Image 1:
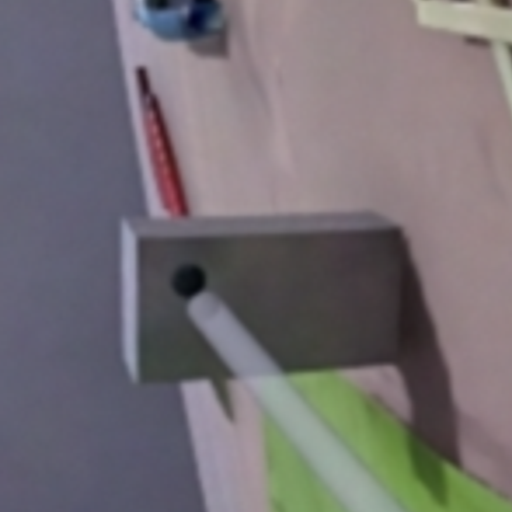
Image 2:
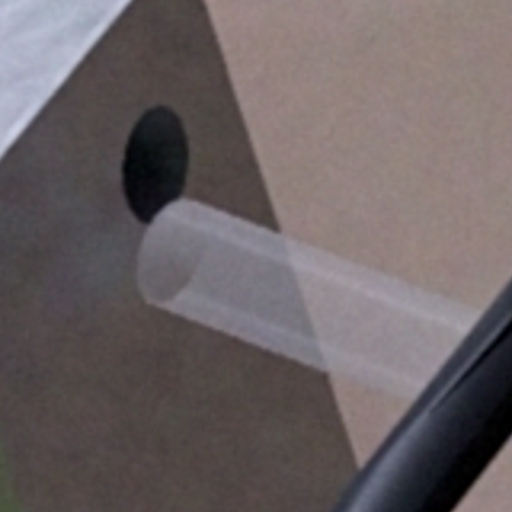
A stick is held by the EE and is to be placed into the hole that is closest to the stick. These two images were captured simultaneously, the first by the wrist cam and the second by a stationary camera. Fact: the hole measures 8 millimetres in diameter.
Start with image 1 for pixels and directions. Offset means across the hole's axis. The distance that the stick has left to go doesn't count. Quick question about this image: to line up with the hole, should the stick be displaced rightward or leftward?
It should be displaced leftward.

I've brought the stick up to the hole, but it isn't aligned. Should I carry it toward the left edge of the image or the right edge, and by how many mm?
The left edge, 2.8 mm

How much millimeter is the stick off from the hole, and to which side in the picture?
2.8 mm to the right

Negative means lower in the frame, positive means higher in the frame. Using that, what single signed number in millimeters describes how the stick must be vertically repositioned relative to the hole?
+5.3 mm

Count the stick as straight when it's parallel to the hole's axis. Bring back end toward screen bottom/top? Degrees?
Toward screen top, 8.8°

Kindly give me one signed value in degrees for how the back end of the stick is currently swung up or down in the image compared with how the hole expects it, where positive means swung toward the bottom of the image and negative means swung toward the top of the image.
+8.8°

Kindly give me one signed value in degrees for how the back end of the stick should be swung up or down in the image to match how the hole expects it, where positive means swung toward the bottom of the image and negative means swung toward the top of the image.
-8.8°

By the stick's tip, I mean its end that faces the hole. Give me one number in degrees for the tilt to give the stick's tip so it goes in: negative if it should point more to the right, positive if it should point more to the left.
-7.4°

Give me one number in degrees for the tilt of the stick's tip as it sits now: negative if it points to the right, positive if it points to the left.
+7.4°

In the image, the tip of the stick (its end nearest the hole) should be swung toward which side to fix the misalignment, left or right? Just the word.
right
